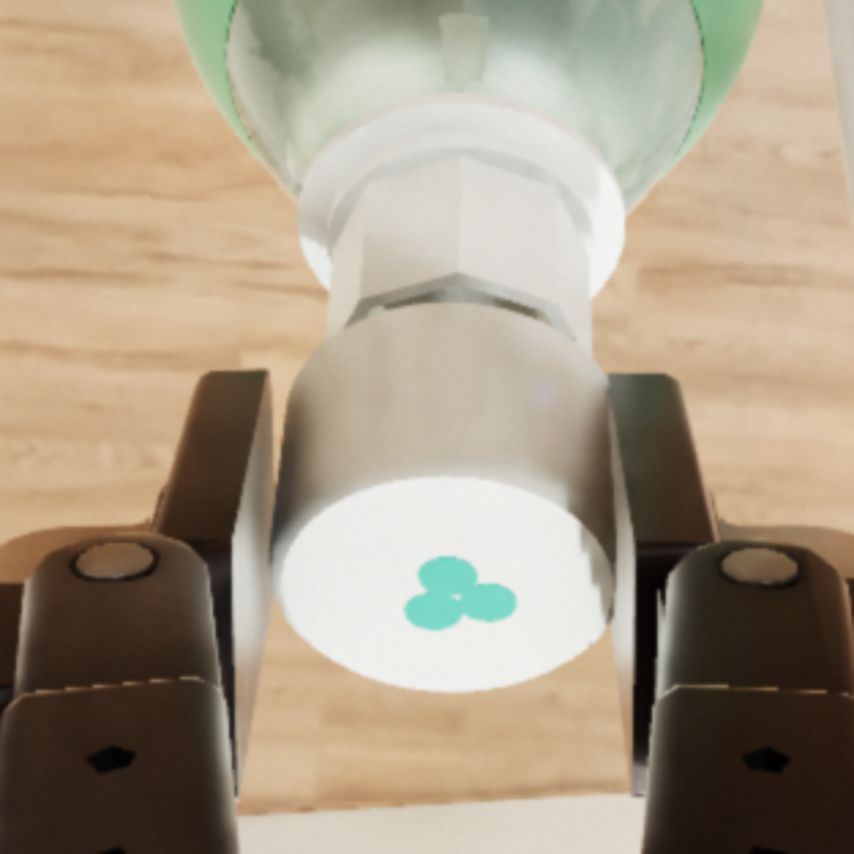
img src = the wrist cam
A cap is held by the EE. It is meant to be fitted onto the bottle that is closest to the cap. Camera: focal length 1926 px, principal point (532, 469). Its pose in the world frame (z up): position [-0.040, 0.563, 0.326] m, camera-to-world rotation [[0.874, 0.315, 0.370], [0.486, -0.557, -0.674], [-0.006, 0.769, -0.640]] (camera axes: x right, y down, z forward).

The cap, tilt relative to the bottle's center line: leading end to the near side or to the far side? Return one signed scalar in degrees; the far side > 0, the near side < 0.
4.1
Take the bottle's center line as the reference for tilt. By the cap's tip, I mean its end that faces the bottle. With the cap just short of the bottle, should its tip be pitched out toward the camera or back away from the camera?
Out toward the camera
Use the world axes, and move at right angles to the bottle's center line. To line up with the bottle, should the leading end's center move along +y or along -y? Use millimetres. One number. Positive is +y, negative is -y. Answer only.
0.1
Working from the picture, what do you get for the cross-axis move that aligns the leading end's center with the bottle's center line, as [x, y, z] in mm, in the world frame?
[0.3, 0.1, 0.0]
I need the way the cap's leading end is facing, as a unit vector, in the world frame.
[0.03, -0.07, -1.00]
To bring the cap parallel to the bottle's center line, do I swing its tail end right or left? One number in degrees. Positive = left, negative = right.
0.4
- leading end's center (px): (453, 428)
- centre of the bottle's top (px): (459, 369)
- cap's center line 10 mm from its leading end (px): (450, 510)
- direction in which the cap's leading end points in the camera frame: [0.00, -0.72, 0.69]
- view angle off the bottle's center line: 47.3°
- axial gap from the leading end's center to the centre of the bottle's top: 7.2 mm
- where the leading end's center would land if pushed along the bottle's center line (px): (455, 369)
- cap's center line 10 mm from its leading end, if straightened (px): (449, 516)
